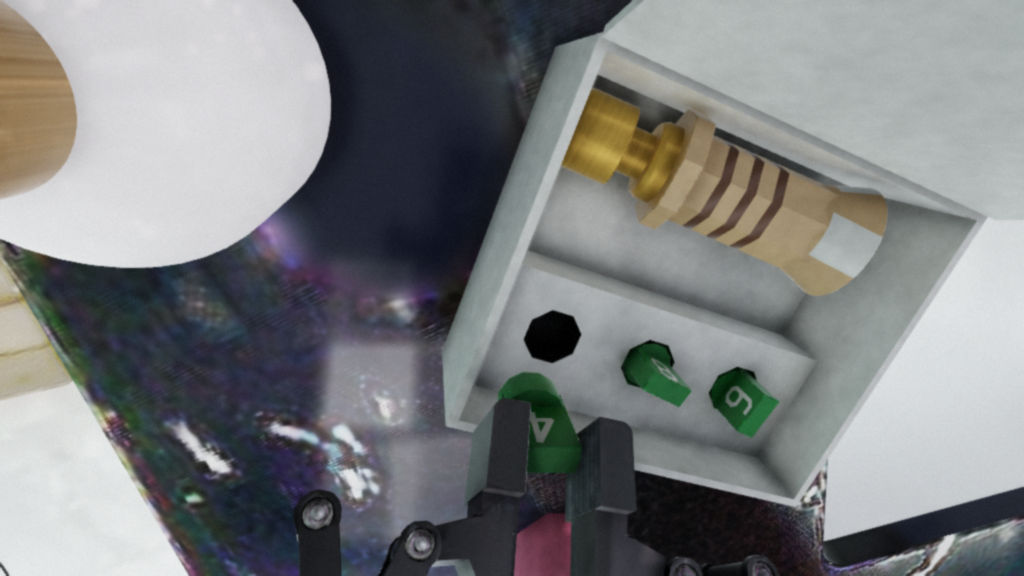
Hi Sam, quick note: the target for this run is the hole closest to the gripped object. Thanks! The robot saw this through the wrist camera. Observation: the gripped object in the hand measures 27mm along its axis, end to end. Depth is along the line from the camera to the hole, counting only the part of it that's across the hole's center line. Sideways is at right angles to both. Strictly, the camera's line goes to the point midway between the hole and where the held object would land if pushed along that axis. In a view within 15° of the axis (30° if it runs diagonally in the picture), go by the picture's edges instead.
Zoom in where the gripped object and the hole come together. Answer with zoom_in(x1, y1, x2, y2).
zoom_in(390, 270, 640, 520)
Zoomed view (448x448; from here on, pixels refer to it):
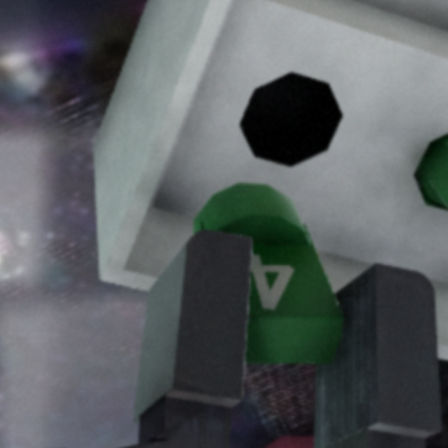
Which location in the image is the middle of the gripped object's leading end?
[244, 224]
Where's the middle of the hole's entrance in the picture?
[291, 120]
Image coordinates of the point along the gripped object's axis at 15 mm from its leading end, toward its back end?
[261, 283]
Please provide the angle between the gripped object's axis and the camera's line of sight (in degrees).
32.3°
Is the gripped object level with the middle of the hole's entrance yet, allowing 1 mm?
No
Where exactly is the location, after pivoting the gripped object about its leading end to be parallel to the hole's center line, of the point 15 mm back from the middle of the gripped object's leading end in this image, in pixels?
[263, 285]
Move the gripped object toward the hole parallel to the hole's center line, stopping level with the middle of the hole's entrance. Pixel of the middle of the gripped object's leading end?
[214, 128]
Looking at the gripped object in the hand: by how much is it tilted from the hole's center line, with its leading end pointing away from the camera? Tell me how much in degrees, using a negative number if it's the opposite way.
1.7
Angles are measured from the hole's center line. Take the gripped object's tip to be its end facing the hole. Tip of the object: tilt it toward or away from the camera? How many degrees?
Toward, 1.7°
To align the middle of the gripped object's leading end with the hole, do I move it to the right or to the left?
Right
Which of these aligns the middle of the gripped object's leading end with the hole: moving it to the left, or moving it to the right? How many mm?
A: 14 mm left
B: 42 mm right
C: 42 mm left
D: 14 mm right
D
